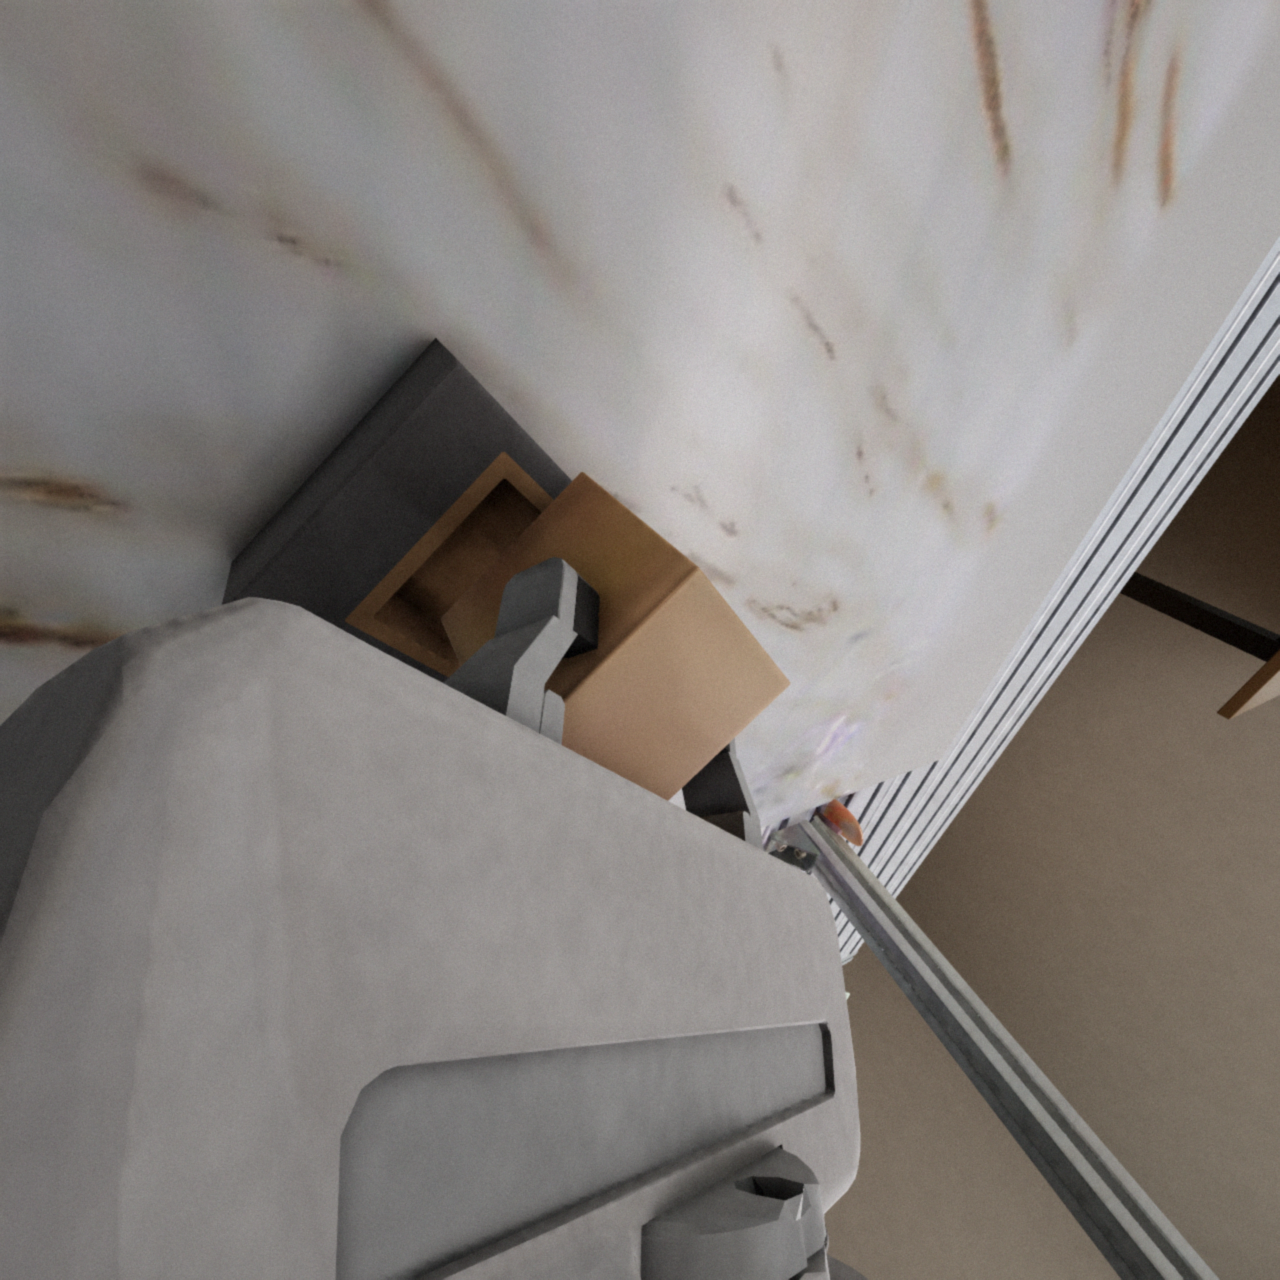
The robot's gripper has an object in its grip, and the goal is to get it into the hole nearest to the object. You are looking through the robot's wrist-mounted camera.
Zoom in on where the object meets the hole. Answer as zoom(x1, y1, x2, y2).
zoom(290, 210, 840, 760)
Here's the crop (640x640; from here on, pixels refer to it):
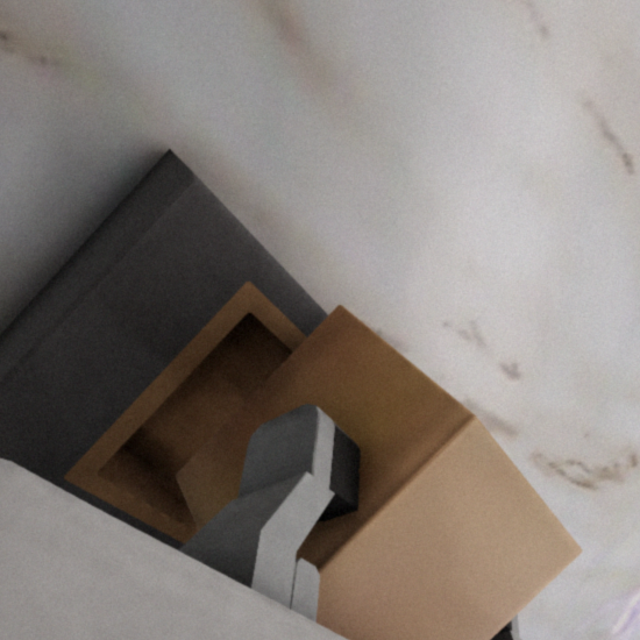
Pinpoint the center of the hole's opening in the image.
(253, 455)
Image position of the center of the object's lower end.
(329, 454)
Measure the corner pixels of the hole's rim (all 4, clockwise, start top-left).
(249, 311), (385, 438), (256, 564), (92, 474)
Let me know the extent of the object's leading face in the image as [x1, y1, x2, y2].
[170, 302, 456, 570]
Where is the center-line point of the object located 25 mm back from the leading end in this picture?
(366, 502)
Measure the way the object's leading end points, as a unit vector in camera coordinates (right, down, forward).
[-0.46, -0.54, 0.70]
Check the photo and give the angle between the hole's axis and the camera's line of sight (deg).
34
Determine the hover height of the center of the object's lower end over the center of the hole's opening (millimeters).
20.9
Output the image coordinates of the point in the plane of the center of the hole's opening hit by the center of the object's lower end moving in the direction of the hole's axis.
(305, 419)
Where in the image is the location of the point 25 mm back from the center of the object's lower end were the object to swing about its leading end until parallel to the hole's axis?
(363, 504)
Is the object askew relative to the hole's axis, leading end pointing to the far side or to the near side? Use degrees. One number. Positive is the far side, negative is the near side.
0
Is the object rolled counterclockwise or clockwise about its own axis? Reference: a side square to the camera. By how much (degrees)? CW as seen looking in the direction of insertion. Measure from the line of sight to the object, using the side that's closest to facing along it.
9° counterclockwise
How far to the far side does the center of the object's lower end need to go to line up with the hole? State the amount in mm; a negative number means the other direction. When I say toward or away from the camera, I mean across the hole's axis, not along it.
2.0
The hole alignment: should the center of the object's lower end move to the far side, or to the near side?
far side
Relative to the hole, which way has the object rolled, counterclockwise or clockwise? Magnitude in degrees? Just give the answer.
1° clockwise
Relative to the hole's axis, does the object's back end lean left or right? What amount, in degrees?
2° right
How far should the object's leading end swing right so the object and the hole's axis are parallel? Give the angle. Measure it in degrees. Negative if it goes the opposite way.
2
